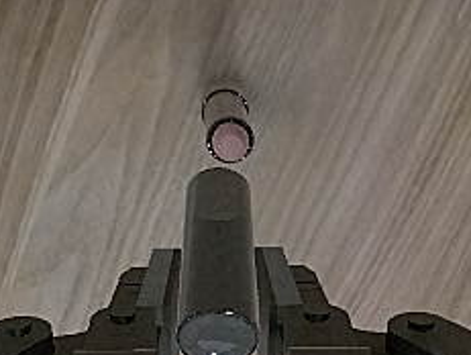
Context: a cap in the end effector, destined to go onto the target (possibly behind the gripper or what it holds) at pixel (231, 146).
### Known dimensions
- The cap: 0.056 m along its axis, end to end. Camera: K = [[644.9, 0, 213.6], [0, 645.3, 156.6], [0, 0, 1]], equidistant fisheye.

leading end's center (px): [218, 195]
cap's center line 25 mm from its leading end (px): [218, 250]
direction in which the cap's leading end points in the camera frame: [0.01, -0.51, 0.86]
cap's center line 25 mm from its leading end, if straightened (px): [221, 230]
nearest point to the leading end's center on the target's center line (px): [236, 171]
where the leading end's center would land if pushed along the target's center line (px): [215, 167]
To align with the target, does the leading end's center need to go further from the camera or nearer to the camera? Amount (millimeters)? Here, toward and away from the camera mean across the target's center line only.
6 mm nearer
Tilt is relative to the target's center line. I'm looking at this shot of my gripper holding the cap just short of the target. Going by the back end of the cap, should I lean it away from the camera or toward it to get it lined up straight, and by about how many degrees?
Toward the camera, 13°
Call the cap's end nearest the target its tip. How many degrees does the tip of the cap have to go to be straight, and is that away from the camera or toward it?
13°, away from the camera
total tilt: 13 degrees
